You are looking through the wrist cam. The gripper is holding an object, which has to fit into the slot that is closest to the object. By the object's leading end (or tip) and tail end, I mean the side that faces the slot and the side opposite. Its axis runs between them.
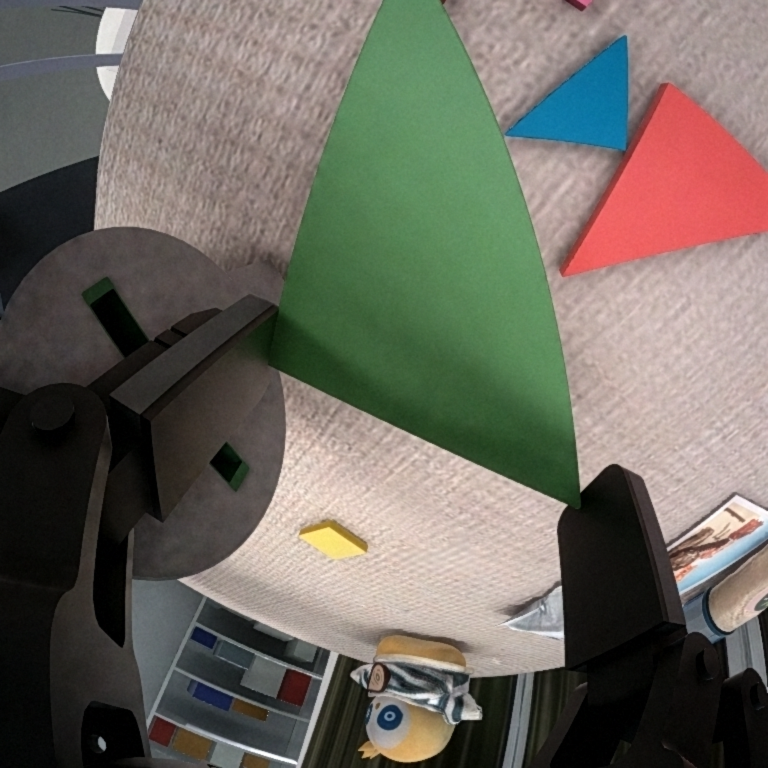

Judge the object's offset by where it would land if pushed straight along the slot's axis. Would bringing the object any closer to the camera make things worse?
No
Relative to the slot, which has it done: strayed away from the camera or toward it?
away
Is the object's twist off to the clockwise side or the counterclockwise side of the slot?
clockwise
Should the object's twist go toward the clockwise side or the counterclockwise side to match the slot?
counterclockwise
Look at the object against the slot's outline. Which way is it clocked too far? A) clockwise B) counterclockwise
A
